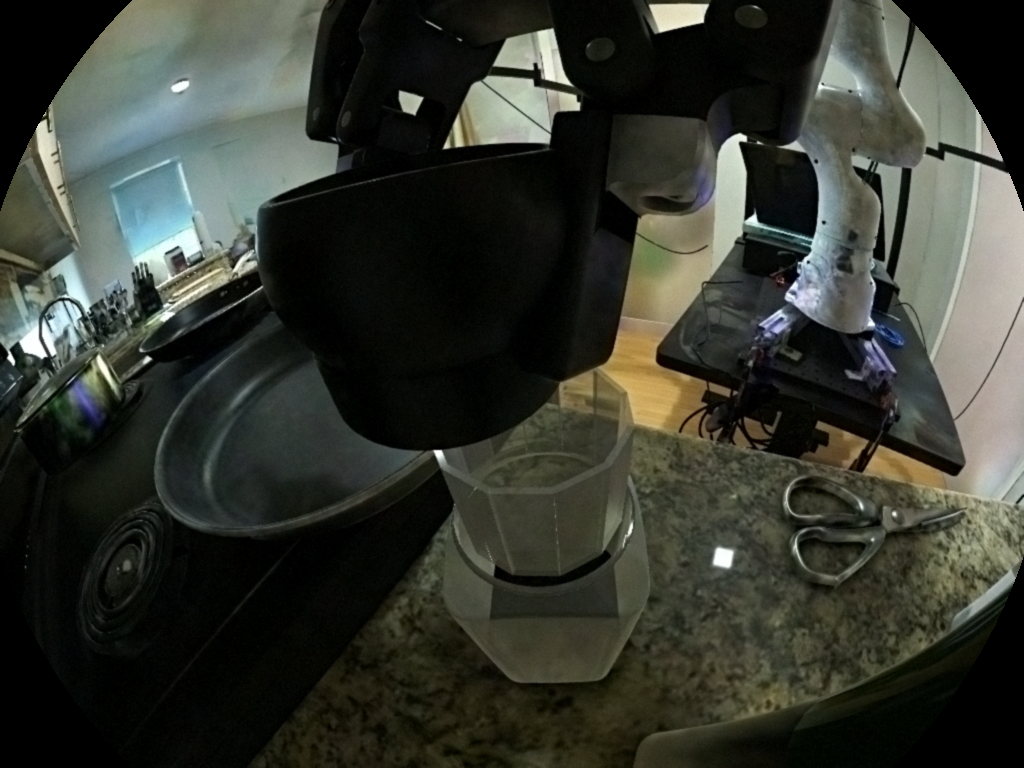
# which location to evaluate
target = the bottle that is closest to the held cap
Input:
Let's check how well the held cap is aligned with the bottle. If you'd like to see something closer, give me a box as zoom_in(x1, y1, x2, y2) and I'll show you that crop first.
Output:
zoom_in(140, 0, 730, 590)
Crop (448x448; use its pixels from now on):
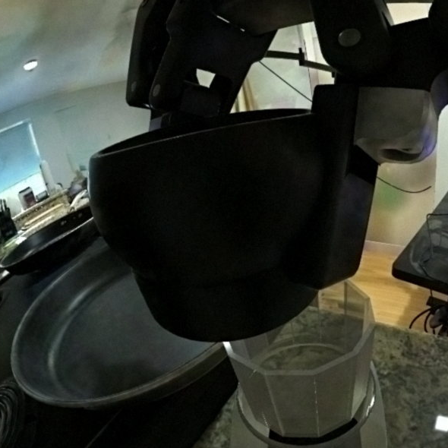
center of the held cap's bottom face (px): (233, 274)
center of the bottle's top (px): (295, 312)
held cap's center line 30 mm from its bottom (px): (210, 162)
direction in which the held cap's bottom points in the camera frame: [0.08, 0.77, 0.64]
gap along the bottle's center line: 10.2 mm
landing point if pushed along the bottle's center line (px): (241, 304)

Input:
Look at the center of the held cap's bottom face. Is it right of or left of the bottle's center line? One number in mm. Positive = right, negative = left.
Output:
-14.0

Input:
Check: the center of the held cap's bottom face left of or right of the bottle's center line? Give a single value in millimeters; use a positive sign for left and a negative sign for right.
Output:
14.0

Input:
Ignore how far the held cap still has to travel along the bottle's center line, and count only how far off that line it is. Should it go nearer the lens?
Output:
Yes

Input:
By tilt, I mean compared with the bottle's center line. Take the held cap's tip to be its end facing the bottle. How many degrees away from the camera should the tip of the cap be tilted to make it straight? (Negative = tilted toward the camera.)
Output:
-4.3°
